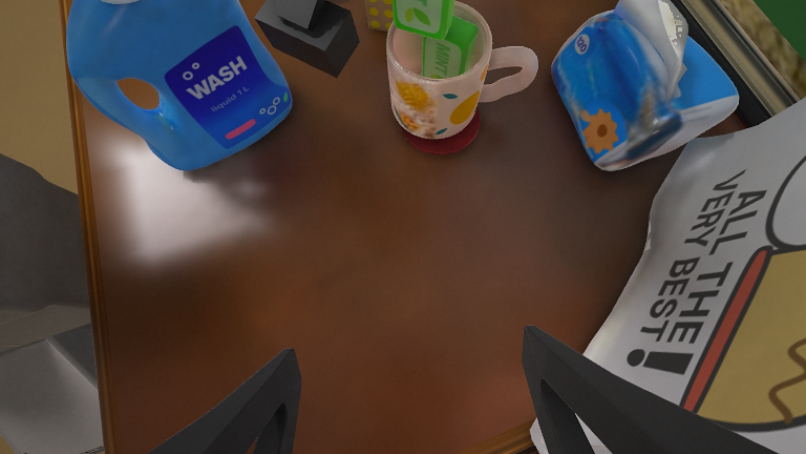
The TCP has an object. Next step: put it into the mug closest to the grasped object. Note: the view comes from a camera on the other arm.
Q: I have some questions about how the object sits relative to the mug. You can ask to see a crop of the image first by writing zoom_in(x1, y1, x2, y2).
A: zoom_in(300, 0, 520, 220)
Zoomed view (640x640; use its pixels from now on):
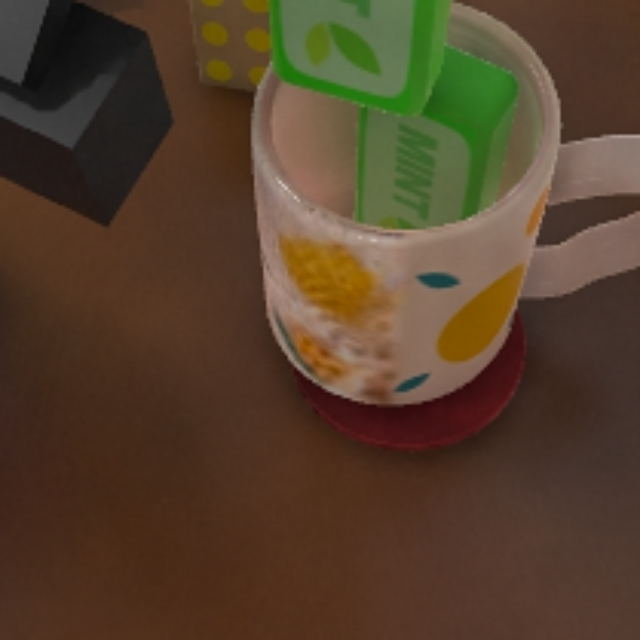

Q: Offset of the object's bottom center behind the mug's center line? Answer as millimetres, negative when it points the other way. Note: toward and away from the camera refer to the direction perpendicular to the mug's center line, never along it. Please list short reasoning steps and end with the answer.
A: Bottom at x=357, y=76, mug at x=406, y=111
Gap along the axis ≈ 5.4 mm
Pushed straight in, it lands at x=357, y=90
Its miss has a component of 19.1 px away from the viewer
Scale that way ≈ 2.66 px/mm
Offset = 19.1 / 2.66 = 7.2 mm
Answer: 7.2

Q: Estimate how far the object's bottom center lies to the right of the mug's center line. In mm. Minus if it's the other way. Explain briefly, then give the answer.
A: Bottom at x=357, y=76, mug at x=406, y=111
Gap along the axis ≈ 5.4 mm
Pushed straight in, it lands at x=357, y=90
Its miss has a component of 51.1 px to the left
Scale that way ≈ 3.29 px/mm
Offset = 51.1 / 3.29 = 15.5 mm
Answer: -15.5

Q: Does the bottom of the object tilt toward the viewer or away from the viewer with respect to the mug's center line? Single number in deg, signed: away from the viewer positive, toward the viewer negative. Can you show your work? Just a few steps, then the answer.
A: If it were straight, the object would be seen about 45° from end-on
It's seen about 44° from end-on
Its top leans 45 - 44 = 1° toward the viewer, so its bottom points away from the viewer
Answer: 1

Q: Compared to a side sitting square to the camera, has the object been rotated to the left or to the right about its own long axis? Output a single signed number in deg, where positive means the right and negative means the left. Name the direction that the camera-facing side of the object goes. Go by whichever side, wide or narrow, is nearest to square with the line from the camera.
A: -19

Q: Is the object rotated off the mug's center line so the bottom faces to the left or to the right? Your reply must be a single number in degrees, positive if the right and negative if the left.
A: 0

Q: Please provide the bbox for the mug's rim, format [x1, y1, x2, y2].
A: [267, 3, 546, 228]

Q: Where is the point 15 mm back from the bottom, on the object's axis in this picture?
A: x=358, y=35

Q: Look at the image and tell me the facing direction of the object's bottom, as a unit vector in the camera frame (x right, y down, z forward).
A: [0.03, 0.28, 0.96]

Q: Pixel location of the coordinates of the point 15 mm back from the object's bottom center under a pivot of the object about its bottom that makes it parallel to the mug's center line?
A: x=358, y=34

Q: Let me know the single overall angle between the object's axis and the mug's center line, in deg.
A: 1°
